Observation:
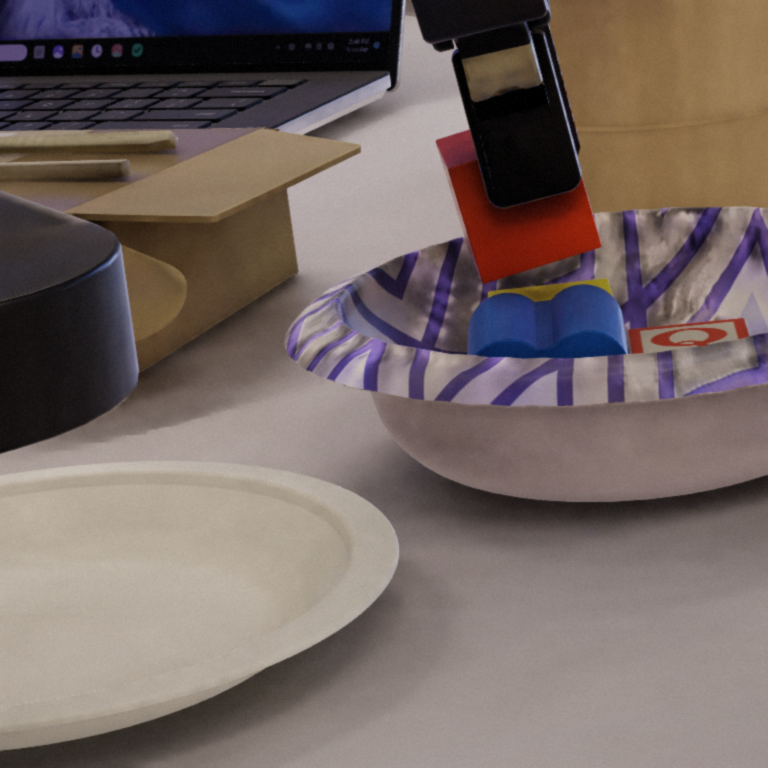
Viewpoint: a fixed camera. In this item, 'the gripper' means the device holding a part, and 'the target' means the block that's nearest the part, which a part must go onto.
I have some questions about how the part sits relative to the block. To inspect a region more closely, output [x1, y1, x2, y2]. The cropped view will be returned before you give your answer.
[430, 140, 730, 440]
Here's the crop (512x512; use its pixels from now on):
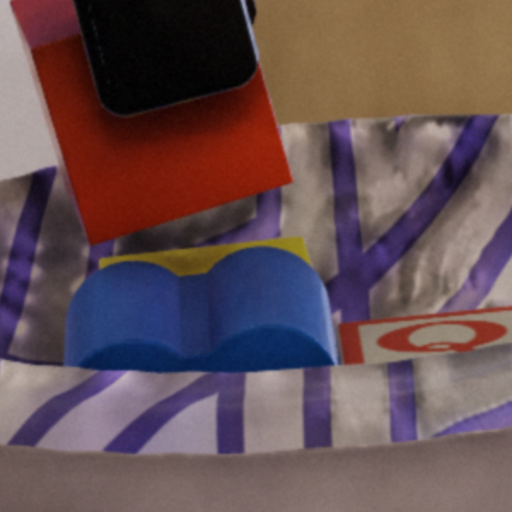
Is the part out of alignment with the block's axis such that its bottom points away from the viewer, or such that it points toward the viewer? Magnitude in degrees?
Away, 3°
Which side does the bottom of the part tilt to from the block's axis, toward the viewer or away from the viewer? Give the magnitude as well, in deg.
Away, 3°
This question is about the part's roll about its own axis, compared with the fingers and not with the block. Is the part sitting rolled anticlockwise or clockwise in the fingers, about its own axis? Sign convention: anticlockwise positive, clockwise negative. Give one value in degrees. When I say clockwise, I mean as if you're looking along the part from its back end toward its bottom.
+7
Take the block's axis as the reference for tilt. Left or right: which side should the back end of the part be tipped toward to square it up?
Right
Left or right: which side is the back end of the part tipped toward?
Left
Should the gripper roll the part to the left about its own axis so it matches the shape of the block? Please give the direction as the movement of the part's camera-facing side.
Yes
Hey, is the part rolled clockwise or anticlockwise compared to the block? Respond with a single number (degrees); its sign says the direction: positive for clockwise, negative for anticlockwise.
-4
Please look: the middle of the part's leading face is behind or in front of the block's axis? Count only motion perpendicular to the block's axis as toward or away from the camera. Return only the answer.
Behind
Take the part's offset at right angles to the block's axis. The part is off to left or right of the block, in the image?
Left
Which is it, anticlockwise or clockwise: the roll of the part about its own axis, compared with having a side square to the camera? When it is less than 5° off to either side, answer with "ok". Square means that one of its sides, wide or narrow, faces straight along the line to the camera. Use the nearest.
ok
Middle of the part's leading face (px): (178, 186)
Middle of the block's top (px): (206, 271)
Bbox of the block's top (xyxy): [97, 233, 320, 311]
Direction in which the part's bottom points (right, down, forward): [0.29, 0.90, 0.32]
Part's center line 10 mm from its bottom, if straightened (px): (170, 116)
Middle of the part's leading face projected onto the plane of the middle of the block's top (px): (186, 267)
